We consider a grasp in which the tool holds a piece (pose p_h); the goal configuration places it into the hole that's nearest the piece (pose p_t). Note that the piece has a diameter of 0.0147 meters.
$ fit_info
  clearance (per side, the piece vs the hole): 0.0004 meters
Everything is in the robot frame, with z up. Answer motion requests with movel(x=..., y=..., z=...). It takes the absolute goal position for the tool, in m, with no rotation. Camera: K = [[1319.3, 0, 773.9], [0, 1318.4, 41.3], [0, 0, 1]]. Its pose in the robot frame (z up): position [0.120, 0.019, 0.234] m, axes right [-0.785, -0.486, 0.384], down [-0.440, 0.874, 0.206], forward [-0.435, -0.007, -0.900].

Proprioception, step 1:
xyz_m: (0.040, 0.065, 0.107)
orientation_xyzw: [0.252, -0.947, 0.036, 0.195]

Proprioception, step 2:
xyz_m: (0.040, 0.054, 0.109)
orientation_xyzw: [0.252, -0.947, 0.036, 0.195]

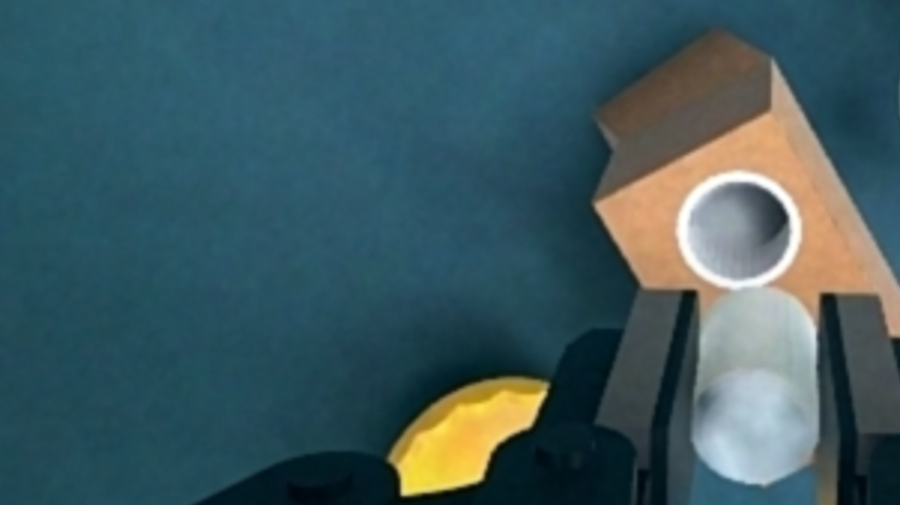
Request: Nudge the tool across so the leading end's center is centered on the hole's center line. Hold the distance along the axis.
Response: movel(x=0.043, y=0.054, z=0.108)
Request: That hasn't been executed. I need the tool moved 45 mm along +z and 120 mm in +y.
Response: movel(x=0.040, y=0.174, z=0.154)
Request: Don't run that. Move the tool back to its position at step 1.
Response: movel(x=0.040, y=0.065, z=0.107)
